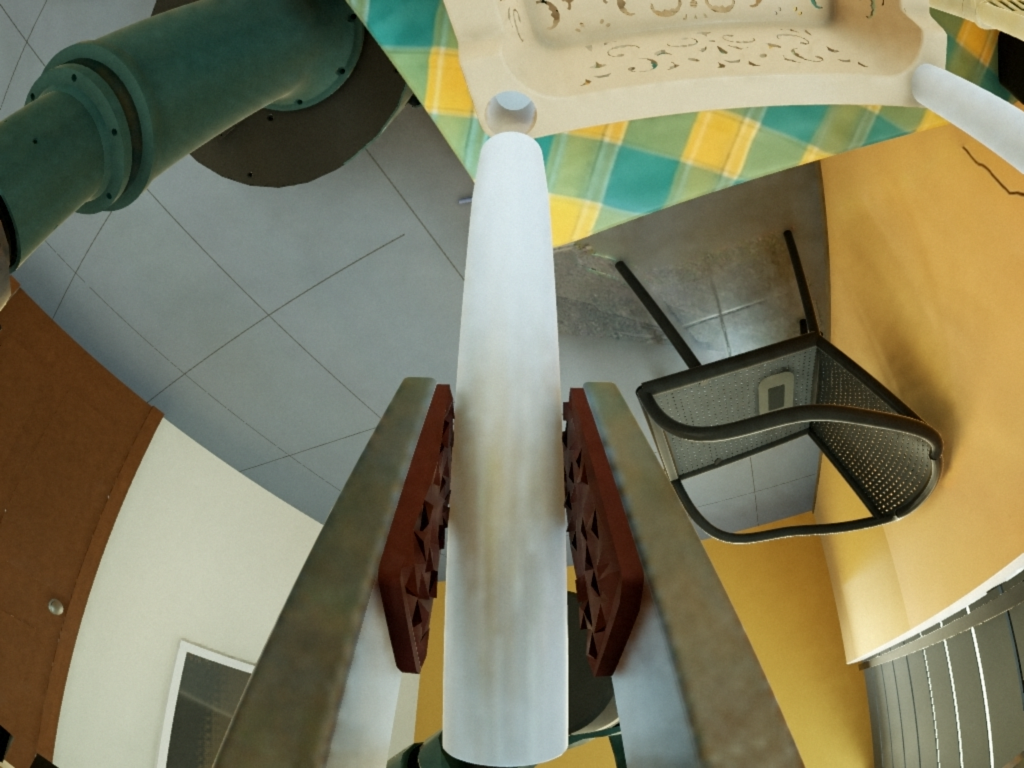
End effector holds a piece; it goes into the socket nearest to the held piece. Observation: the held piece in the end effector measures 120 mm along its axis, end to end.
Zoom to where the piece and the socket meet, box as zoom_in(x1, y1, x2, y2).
zoom_in(420, 0, 770, 350)
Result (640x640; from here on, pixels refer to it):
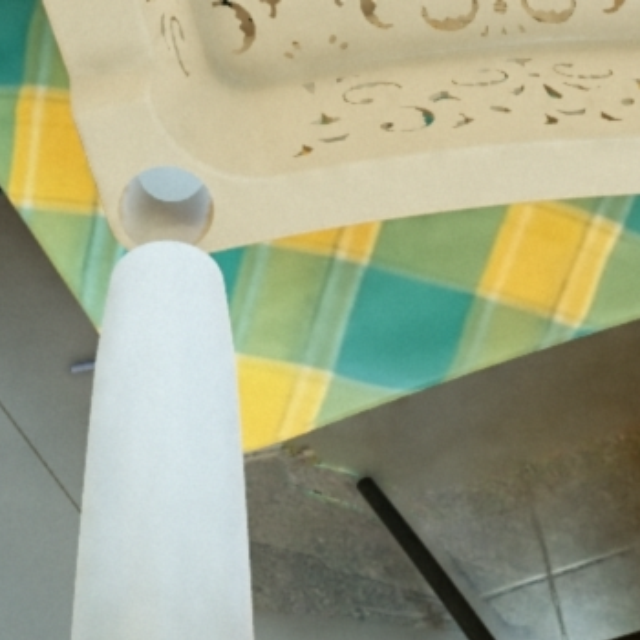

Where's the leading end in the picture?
(166, 284)

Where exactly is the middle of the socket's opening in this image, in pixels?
(165, 210)

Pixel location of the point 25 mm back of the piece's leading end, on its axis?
(165, 412)

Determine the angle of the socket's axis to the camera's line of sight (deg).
16

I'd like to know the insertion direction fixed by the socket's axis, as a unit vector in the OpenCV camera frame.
[0.04, -0.75, 0.66]

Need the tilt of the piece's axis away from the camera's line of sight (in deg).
37

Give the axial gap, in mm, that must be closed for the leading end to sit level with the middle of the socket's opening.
36 mm

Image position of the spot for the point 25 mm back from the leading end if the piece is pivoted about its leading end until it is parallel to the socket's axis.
(157, 364)

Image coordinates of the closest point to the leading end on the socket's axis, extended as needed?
(154, 281)

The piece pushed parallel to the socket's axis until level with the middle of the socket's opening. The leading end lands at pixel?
(175, 212)

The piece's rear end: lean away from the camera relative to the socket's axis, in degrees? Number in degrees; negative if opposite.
15

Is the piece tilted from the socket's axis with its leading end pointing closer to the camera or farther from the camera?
closer

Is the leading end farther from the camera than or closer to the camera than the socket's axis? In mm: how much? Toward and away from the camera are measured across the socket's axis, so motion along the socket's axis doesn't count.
0 mm
